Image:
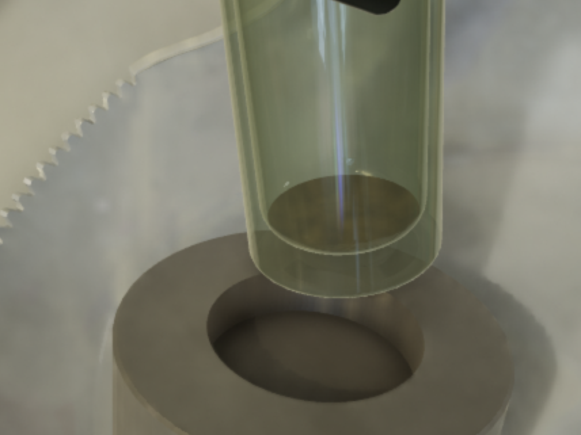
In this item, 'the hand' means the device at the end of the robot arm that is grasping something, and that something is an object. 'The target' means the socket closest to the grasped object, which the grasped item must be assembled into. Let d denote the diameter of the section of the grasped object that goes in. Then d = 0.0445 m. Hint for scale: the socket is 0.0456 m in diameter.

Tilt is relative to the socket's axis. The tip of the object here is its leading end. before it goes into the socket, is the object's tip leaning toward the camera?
no
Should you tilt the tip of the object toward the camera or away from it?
toward
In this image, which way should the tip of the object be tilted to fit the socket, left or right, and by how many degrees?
Left, 10 degrees
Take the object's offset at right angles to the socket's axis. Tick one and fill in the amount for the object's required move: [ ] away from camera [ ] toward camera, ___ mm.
Toward camera, 27.4 mm
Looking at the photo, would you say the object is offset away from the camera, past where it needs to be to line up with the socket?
Yes
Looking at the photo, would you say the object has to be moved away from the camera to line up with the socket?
No
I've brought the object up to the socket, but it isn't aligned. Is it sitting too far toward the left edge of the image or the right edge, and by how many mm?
The right edge, 3.6 mm
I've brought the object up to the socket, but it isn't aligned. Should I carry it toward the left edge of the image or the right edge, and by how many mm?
The left edge, 3.6 mm
